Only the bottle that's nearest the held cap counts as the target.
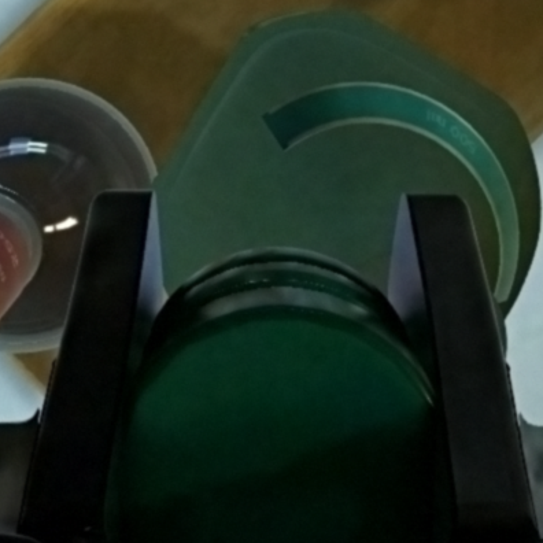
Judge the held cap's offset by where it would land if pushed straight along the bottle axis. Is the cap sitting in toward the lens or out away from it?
in
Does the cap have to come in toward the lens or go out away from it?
out
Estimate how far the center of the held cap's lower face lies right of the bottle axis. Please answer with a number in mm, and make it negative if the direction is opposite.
-17
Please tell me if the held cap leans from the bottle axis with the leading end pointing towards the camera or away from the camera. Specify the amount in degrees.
0°
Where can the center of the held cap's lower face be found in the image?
(277, 380)
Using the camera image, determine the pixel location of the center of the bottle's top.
(410, 344)
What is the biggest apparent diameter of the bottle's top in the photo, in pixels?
196
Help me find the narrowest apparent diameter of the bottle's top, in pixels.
189
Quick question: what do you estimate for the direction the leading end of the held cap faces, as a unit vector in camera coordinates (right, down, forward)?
[0.00, -0.03, 1.00]
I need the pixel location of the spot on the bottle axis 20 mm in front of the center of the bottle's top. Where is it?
(442, 410)
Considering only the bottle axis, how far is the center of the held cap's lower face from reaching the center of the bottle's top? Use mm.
16 mm
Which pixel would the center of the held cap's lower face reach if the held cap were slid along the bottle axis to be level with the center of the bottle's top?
(273, 332)
